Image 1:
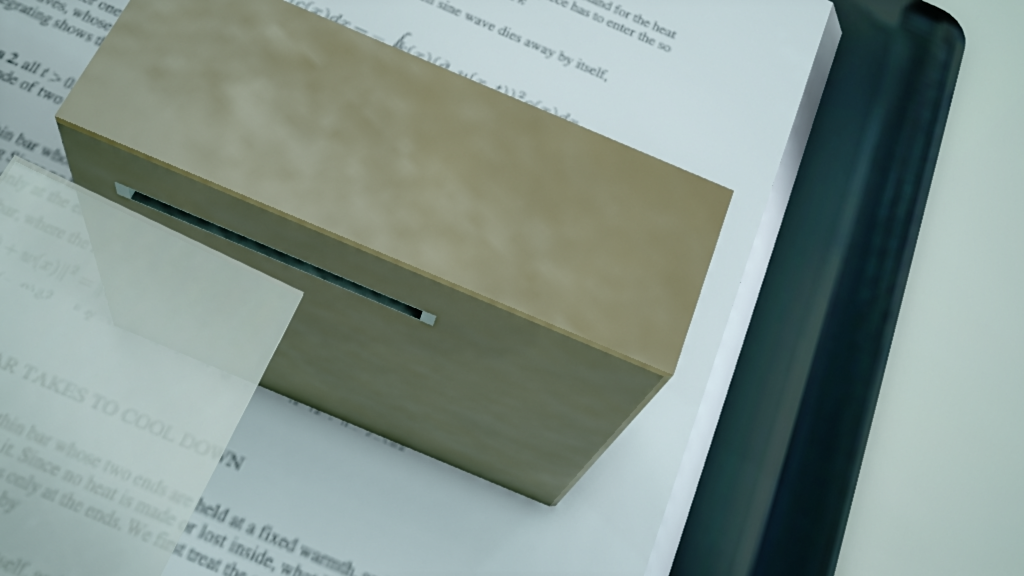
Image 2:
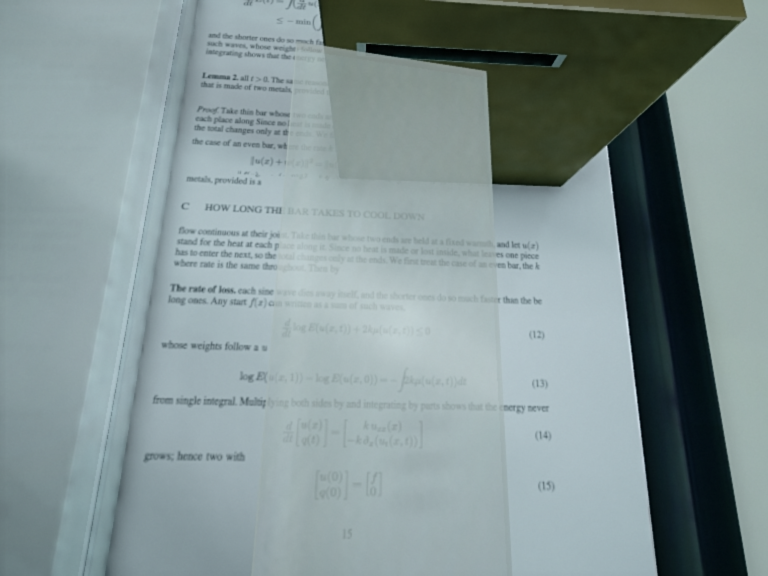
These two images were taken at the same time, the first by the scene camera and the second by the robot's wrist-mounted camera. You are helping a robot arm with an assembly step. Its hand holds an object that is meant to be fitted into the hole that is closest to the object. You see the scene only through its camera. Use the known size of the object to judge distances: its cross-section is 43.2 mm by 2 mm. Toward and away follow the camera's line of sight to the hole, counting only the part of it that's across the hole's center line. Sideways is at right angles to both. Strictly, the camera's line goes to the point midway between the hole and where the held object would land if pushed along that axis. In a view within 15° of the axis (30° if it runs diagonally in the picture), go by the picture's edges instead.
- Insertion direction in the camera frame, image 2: [0.01, -0.98, 0.21]
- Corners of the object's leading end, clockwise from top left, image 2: [296, 41], [486, 71], [482, 77], [296, 49]
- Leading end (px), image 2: [394, 60]
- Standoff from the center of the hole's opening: 3.3 mm
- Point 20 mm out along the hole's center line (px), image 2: [464, 131]
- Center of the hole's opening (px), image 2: [461, 55]

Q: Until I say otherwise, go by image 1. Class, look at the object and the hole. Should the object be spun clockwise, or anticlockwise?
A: anticlockwise

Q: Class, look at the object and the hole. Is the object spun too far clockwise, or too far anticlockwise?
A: clockwise
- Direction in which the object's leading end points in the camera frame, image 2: [0.02, -0.98, 0.22]
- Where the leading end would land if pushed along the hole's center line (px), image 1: [172, 208]
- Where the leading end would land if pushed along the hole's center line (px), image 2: [394, 48]
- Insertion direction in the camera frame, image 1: [0.34, -0.83, 0.44]
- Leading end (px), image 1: [161, 227]

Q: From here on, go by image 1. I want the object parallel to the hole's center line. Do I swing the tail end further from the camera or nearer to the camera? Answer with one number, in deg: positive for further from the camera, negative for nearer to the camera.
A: 0
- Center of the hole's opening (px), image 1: [275, 254]
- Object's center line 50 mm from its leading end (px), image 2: [391, 274]
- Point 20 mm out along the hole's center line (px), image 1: [212, 376]

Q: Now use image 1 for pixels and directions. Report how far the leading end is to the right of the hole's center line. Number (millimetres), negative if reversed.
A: -15.5

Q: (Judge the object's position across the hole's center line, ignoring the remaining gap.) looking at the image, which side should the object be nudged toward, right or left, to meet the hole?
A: right
